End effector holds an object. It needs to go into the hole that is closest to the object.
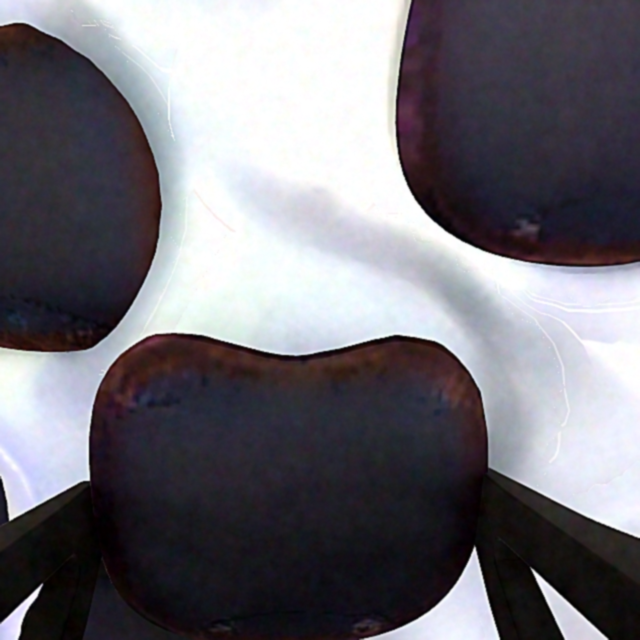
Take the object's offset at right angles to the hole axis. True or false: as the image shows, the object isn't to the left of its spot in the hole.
False

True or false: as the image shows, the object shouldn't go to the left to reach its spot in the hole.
True

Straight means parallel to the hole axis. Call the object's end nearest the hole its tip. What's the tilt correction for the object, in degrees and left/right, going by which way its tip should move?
11° right

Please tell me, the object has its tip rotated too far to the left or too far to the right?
Too far to the left.

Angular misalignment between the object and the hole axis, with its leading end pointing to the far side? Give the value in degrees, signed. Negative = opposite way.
-3

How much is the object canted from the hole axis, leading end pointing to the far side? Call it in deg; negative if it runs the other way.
-3

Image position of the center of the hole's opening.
(359,435)

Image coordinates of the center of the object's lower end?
(288,494)

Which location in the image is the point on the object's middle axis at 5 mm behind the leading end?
(288,511)

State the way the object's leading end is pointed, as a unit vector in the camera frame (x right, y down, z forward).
[-0.05, -0.40, 0.92]

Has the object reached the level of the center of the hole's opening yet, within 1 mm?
no

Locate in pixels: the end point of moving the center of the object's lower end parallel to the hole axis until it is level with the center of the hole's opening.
(307,429)
